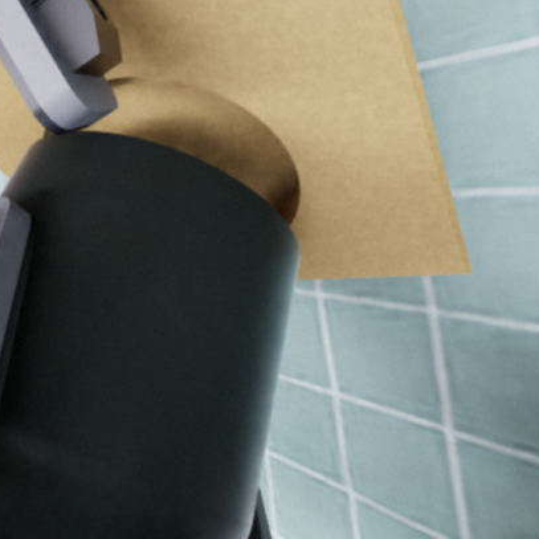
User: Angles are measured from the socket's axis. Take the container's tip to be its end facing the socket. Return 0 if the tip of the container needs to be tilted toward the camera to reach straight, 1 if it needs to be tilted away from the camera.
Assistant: 1
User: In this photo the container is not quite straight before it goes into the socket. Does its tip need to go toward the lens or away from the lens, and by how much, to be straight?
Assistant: Away from the lens, 10°
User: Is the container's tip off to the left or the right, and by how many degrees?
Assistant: The right, 3°
